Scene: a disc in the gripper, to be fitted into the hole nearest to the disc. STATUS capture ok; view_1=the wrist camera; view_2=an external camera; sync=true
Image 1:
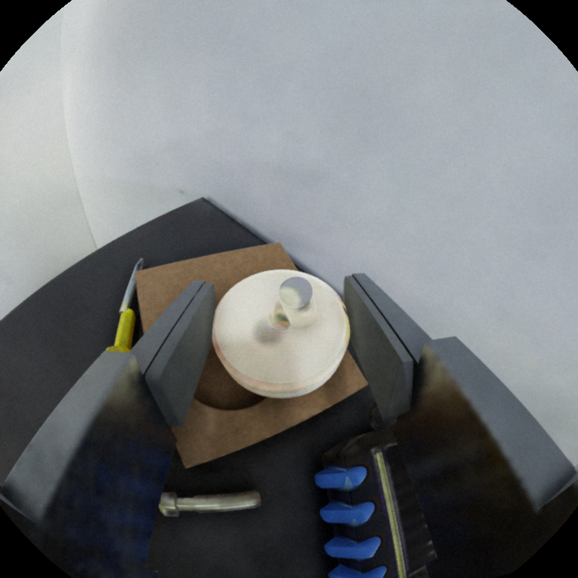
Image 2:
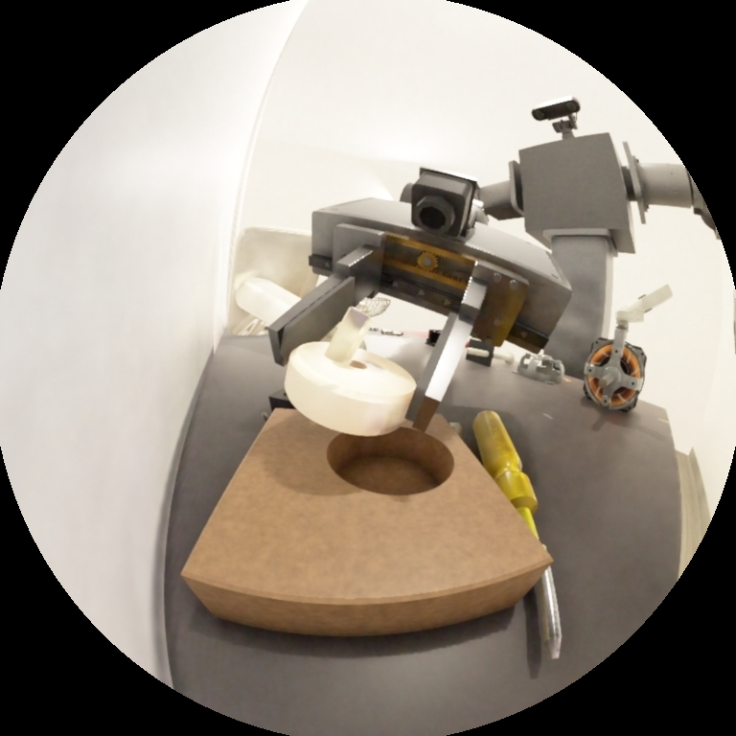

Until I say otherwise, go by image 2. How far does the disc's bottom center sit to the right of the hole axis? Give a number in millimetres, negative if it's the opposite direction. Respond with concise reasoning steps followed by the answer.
Bottom at (346, 398), hole at (391, 453)
Gap along the axis ≈ 16.4 mm
Pushed straight in, it lands at (344, 442)
Its miss has a component of 47.0 px to the left
Scale that way ≈ 2.95 px/mm
Offset = 47.0 / 2.95 = 15.9 mm
So: -15.9

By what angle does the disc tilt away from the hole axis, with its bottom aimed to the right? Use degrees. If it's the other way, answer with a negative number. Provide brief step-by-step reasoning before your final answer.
Bottom at (346, 398)
20 mm back along its center line: (364, 340)
If it were straight, that would be at (349, 337)
The difference has a component of 15.0 px to the right
At about 3.29 px/mm, that's 15.0 / 3.29 = 4.6 mm
Its rear end leans asin(4.6 / 20) = 13° that way, so its bottom points to the left
So: -13

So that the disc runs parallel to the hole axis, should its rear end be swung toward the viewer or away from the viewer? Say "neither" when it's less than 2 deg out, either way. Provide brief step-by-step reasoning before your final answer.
If it were straight, the disc would be seen about 69° from end-on
It's seen about 63° from end-on
Its rear end leans 69 - 63 = 6° toward the viewer, so its bottom points away from the viewer
So: away

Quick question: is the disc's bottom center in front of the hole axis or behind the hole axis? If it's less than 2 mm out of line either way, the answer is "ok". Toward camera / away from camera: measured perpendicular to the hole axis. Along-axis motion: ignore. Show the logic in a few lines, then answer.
Image 2: bottom at (346, 398), hole at (391, 453)
Image 1: bottom at (281, 338), hole at (228, 354)
Let g be the gap along the axis, d the offset away from image 2's camera, and s the offset to the right in image 2
s ≈ -15.9 mm
In image 2 it looks 15.6 mm out along the axis: 0.85 g + 0.53 d + 0.06 s = 15.6
In image 1 it looks 6.6 mm out along the axis: 0.38 g - 0.88 d - 0.29 s = 6.6
Solving: g = 16.5 mm, d = 4.8 mm
So: behind
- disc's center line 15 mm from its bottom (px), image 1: (279, 313)
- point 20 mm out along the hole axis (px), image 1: (230, 329)
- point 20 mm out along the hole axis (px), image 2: (397, 397)
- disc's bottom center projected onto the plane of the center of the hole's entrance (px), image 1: (272, 356)

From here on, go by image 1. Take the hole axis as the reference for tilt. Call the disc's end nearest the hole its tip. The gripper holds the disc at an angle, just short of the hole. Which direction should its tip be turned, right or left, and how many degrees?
Left, 14 degrees

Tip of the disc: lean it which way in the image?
Left
